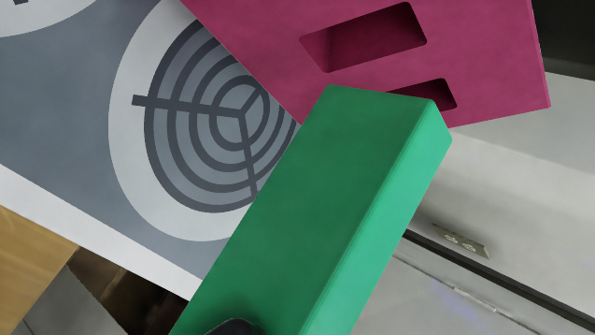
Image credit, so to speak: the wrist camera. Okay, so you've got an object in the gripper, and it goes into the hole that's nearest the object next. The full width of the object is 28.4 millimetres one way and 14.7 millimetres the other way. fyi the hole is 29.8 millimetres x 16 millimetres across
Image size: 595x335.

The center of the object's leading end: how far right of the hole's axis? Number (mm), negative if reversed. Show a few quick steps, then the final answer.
Leading end at (388, 109), hole at (362, 40)
Gap along the axis ≈ 24.3 mm
Pushed straight in, it lands at (388, 27)
Its miss has a component of 26.1 px right
Scale that way ≈ 4.02 px/mm
Offset = 26.1 / 4.02 = 6.5 mm
So: 6.5

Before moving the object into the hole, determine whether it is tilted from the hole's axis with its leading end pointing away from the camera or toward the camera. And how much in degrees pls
6° toward

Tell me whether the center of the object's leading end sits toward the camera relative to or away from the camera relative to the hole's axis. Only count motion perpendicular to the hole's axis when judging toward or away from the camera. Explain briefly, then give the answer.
Leading end at (388, 109), hole at (362, 40)
Gap along the axis ≈ 24.3 mm
Pushed straight in, it lands at (388, 27)
Its miss has a component of 12.7 px toward the camera
Scale that way ≈ 2.82 px/mm
Offset = 12.7 / 2.82 = 4.5 mm
So: Toward

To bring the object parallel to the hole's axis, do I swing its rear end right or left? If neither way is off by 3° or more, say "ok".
Right

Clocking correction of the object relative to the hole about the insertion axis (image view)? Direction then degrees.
CW 2 deg
